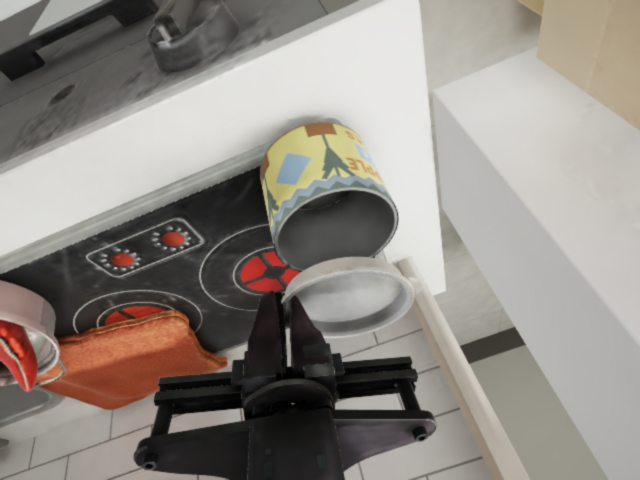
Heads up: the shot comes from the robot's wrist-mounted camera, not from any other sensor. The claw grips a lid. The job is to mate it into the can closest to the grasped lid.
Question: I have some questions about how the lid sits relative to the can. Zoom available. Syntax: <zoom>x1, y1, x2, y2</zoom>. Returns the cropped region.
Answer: <zoom>220, 120, 480, 380</zoom>
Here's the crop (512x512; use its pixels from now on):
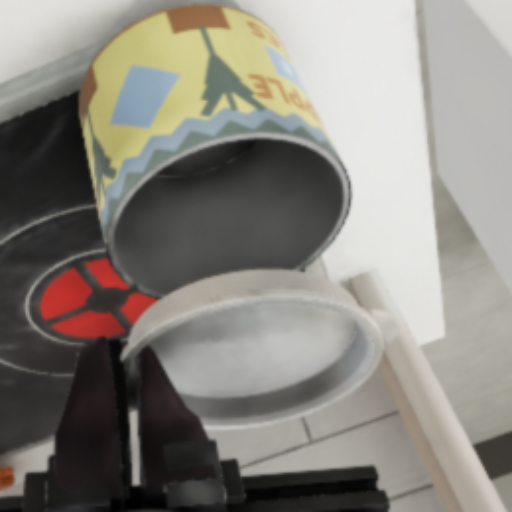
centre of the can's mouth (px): [231, 228]
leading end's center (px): [244, 337]
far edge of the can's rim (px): [250, 291]
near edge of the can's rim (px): [206, 147]
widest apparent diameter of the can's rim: 237 px
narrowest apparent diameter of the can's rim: 148 px
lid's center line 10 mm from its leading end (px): [250, 372]
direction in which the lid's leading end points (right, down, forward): [-0.11, -0.78, 0.62]
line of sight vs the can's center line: 51°
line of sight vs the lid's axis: 60°
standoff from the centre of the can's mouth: 21.2 mm
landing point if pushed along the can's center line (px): [223, 271]
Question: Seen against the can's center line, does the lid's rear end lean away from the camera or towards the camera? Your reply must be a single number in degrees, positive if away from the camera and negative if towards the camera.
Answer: 0
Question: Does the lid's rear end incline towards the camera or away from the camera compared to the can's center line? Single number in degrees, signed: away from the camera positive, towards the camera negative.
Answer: 0
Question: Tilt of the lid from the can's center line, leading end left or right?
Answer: right
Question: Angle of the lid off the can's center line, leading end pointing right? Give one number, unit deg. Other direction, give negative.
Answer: 7
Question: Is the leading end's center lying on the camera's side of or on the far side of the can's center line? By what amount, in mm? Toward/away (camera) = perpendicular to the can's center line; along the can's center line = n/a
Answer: far side, 16.6 mm
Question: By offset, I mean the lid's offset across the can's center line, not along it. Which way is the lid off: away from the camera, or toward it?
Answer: away
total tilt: 7°
